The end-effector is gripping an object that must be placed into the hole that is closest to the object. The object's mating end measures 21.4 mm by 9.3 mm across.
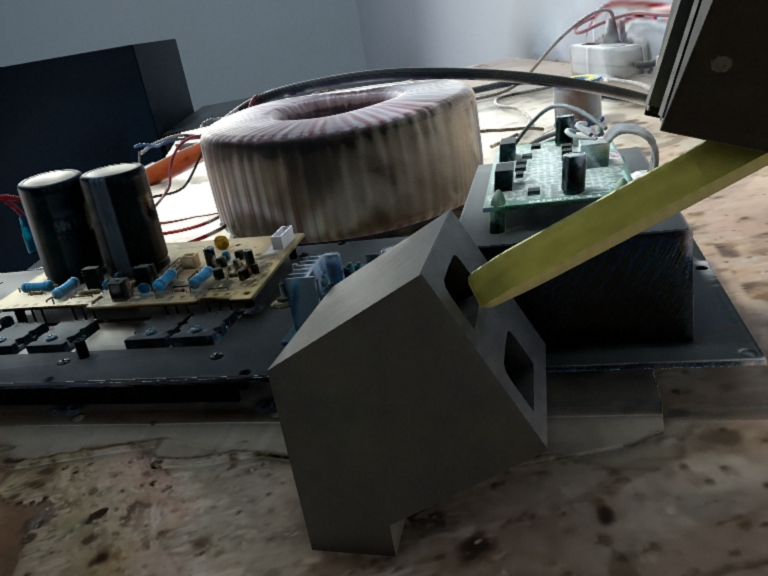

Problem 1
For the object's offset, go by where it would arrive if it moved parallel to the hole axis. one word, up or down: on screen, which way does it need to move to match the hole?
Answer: up
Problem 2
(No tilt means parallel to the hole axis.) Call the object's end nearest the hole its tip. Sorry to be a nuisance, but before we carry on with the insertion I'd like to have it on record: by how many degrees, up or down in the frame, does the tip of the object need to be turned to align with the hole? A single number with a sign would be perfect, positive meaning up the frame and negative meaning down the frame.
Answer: -2.8°
